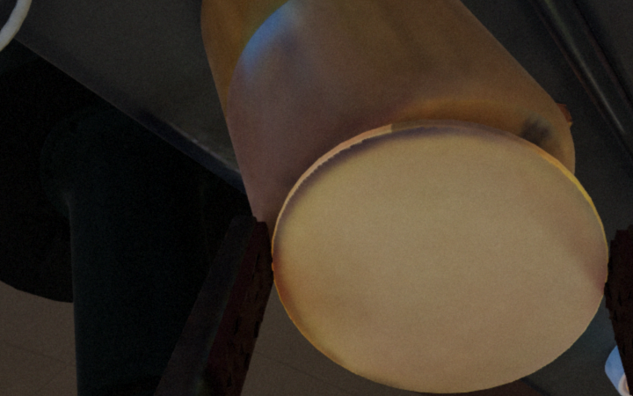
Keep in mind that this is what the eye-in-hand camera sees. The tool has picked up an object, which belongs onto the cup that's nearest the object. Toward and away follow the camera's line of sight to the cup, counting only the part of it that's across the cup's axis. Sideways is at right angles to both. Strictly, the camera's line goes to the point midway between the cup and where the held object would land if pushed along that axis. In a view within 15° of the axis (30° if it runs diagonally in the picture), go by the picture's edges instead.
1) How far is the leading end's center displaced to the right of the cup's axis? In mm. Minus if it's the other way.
-4.2
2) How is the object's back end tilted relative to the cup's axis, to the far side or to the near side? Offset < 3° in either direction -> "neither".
near side
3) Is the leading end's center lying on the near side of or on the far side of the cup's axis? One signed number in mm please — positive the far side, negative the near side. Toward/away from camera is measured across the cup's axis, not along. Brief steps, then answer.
Leading end at (432, 268), cup at (435, 235)
Gap along the axis ≈ 17.8 mm
Pushed straight on, it lands at (404, 215)
Its miss has a component of 32.1 px to the near side
Scale that way ≈ 2.61 px/mm
Offset = 32.1 / 2.61 = 12.3 mm
Final answer: -12.3
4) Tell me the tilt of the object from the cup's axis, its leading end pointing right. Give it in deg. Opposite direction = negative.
16
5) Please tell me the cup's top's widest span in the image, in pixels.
293 px
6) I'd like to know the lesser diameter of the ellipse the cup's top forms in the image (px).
186 px
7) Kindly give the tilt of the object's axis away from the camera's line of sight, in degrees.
37°
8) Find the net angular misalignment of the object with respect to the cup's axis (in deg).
26°
